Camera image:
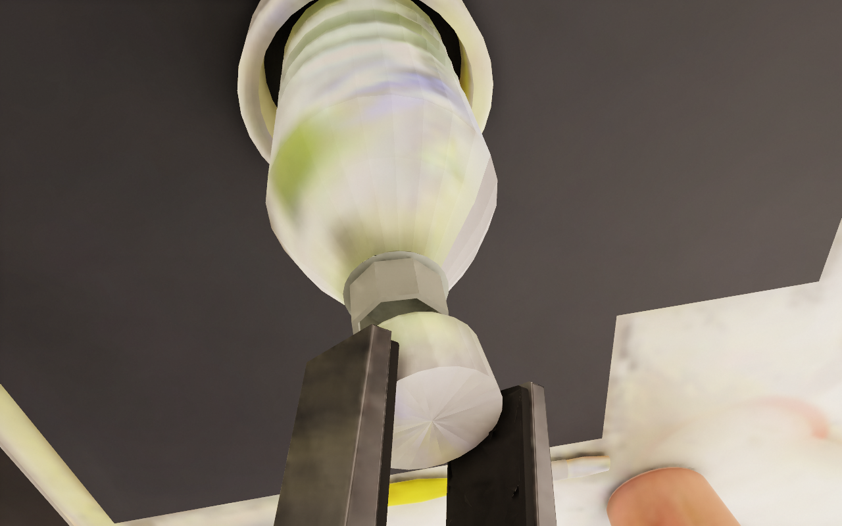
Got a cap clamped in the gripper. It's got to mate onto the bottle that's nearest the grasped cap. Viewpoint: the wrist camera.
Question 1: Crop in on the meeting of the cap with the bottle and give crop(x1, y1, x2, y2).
crop(280, 190, 580, 490)
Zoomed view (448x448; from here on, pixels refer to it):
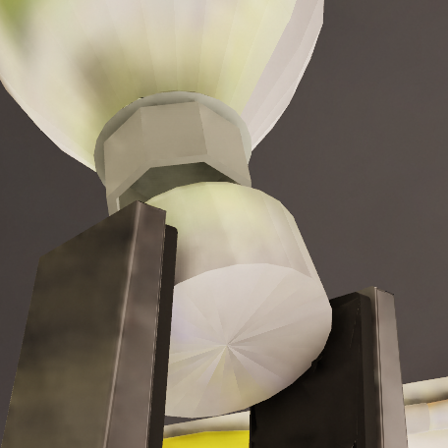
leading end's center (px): [195, 254]
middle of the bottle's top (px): [180, 211]
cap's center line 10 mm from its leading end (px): [213, 307]
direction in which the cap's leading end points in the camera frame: [-0.25, -0.57, 0.78]
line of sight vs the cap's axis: 46.6 degrees
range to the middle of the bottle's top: 14.7 cm
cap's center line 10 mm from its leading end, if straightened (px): [203, 311]
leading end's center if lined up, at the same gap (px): [189, 281]
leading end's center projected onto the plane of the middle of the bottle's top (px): [185, 184]

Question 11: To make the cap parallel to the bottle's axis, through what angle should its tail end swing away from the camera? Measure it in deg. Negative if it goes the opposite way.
1.4

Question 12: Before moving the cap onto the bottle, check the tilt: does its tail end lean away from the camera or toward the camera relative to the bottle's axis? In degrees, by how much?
1.4 degrees toward

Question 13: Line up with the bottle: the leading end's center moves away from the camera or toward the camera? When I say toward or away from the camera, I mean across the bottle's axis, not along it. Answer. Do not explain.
away

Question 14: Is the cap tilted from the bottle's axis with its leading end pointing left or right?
left

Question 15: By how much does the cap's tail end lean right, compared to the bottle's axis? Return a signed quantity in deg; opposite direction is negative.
8.0
